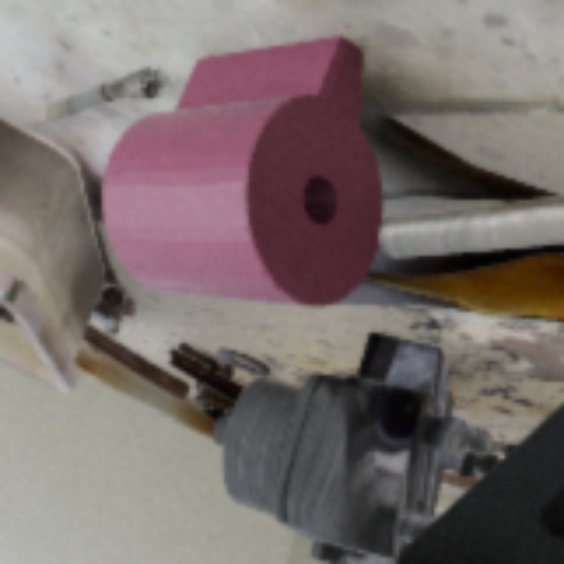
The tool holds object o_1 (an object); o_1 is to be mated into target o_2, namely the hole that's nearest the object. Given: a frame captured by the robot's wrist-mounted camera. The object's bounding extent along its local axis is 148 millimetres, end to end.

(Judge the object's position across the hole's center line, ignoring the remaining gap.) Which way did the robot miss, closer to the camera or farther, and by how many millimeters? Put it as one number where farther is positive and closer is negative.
-3.3 mm
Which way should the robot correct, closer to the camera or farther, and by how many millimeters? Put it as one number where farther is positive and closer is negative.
+3.3 mm
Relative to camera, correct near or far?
Far
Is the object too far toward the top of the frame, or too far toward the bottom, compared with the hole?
Too far toward the bottom
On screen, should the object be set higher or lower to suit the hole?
higher
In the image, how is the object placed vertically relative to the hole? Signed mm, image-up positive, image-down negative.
-7.0 mm
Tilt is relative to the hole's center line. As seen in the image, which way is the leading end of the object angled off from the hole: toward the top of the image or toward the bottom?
bottom
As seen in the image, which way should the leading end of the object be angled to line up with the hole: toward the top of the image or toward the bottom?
top
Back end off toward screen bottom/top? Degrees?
Toward screen top, 3°
